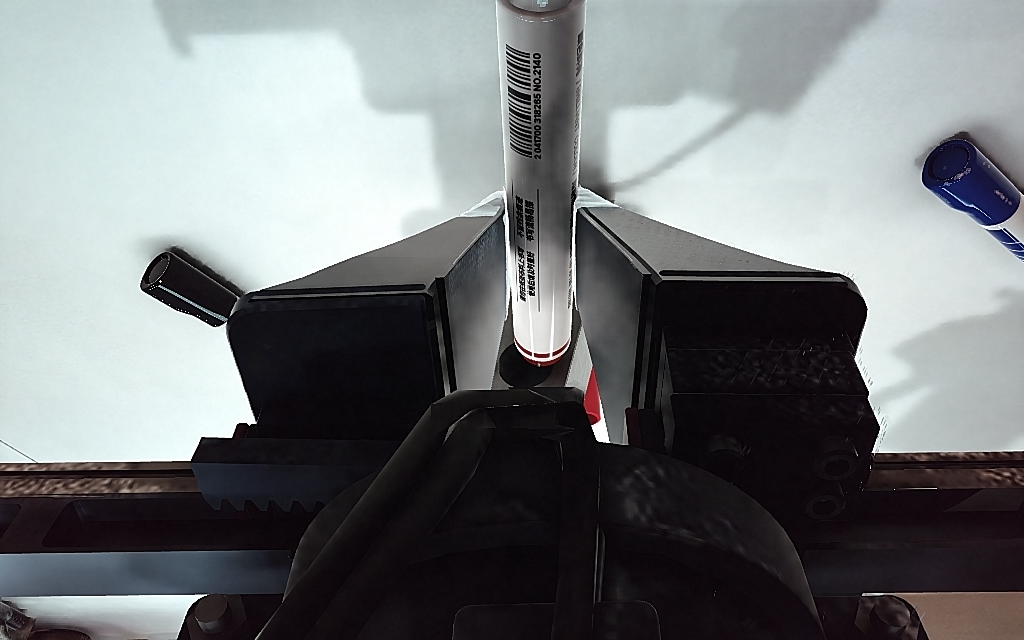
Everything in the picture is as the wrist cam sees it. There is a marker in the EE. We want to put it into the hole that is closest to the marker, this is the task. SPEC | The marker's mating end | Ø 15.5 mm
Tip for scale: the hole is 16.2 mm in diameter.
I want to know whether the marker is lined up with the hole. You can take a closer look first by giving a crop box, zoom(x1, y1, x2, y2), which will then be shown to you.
zoom(390, 270, 630, 510)
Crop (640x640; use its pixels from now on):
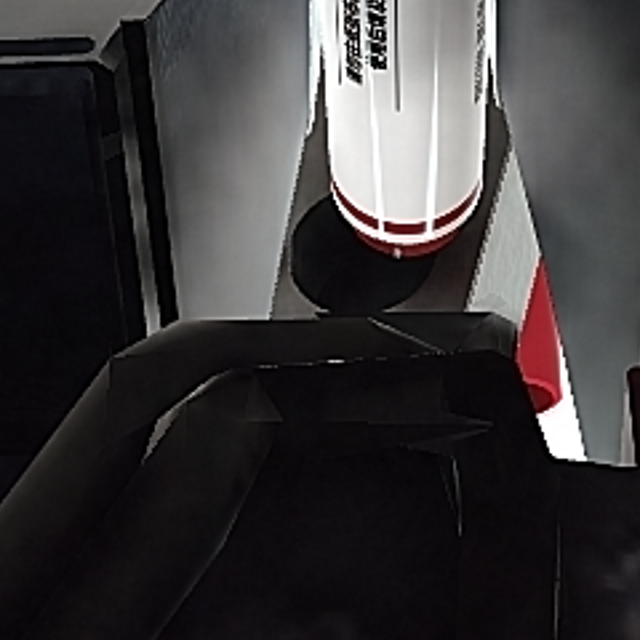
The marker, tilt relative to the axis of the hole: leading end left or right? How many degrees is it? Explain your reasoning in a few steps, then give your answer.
Leading end at (405, 210)
30 mm back along its center line: (405, 46)
If it were straight, that would be at (354, 42)
The difference has a component of 46.3 px right
At about 10.76 px/mm, that's 46.3 / 10.76 = 4.3 mm
Its rear end leans asin(4.3 / 30) = 8° that way, so its leading end points left
=> Left, 8 degrees
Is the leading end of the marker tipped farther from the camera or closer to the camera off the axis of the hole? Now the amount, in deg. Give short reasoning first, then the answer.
If it were straight, the marker would be seen about 33° from end-on
It's seen about 30° from end-on
Its rear end leans 33 - 30 = 3° closer to the camera, so its leading end points farther from the camera
=> Farther, 3 degrees
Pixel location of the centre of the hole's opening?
(362, 248)
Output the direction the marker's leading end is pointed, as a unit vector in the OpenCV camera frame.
[0.03, 0.54, 0.84]
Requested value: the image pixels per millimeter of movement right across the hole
9.4
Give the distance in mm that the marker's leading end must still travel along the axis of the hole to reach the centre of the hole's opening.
4.1 mm
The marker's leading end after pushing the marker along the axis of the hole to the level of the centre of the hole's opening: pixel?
(412, 230)
